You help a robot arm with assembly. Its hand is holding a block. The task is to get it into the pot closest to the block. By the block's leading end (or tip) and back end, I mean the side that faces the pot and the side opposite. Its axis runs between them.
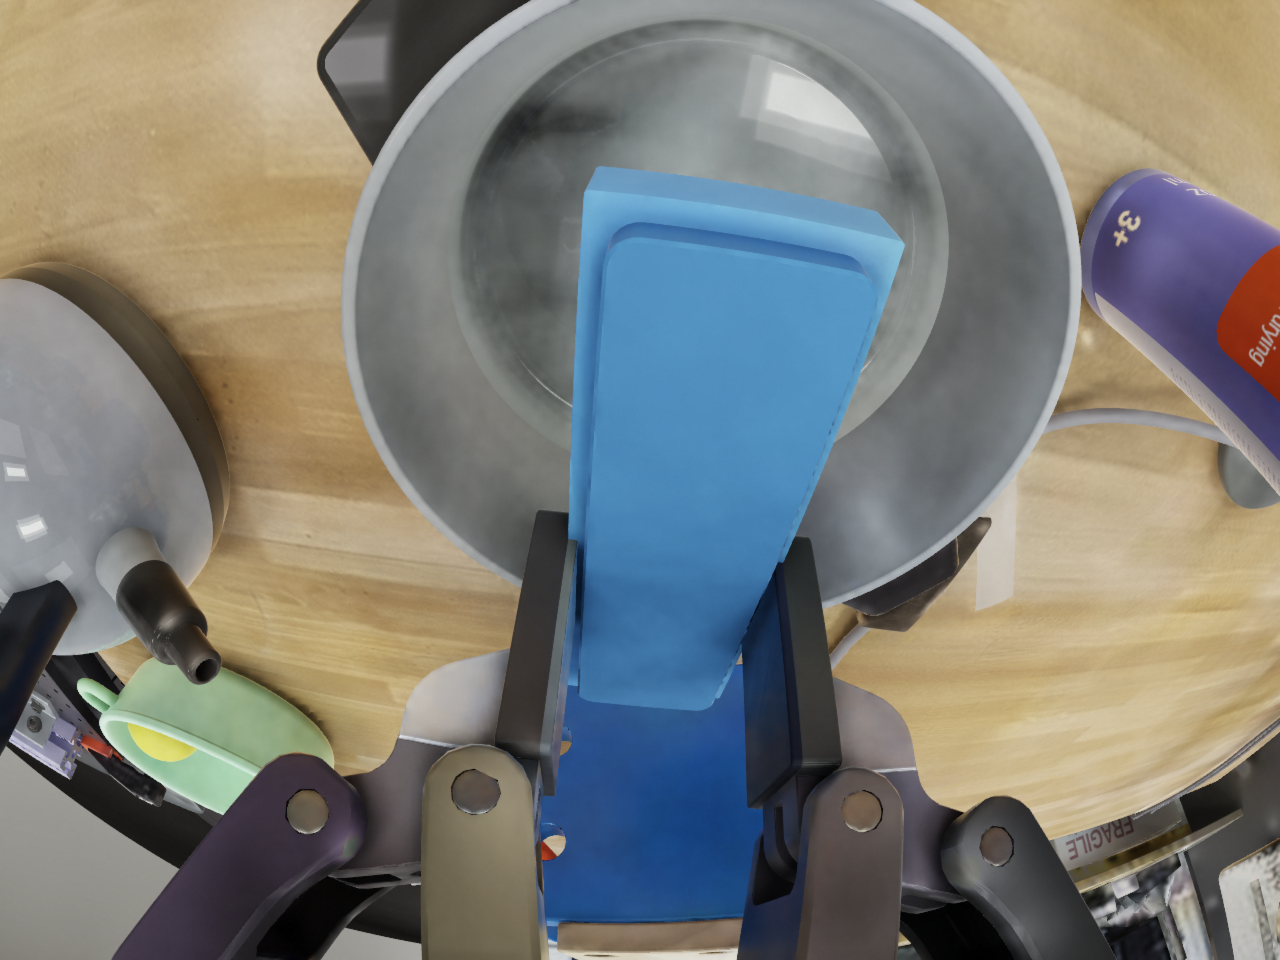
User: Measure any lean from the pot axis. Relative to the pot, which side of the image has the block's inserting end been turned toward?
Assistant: Right

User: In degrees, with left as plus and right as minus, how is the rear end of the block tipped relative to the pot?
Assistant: +3.8°

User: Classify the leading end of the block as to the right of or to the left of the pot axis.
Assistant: Left

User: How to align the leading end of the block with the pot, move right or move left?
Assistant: Right

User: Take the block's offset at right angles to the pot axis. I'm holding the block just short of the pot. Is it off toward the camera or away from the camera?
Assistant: It's off away from the camera.

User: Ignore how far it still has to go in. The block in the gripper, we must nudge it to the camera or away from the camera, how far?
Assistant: To the camera, 11.5 mm.

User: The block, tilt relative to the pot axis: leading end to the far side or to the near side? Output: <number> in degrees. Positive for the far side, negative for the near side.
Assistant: -3.0

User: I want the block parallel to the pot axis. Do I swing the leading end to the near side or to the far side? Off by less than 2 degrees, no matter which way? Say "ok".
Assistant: Far side

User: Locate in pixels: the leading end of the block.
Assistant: [680, 496]

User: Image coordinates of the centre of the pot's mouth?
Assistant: [736, 385]

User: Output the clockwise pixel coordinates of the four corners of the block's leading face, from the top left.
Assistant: [596, 165], [879, 211], [718, 659], [571, 645]

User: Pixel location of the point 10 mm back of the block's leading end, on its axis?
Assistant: [679, 546]

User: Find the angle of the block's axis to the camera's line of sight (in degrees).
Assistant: 45.2

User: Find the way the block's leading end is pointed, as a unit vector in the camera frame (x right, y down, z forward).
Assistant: [0.05, -0.69, 0.72]

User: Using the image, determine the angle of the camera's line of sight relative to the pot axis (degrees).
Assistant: 32.2

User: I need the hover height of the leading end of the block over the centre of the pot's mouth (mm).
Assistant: 10.5

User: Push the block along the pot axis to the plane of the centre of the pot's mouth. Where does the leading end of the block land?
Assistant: [676, 454]

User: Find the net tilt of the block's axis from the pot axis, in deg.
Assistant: 4.8
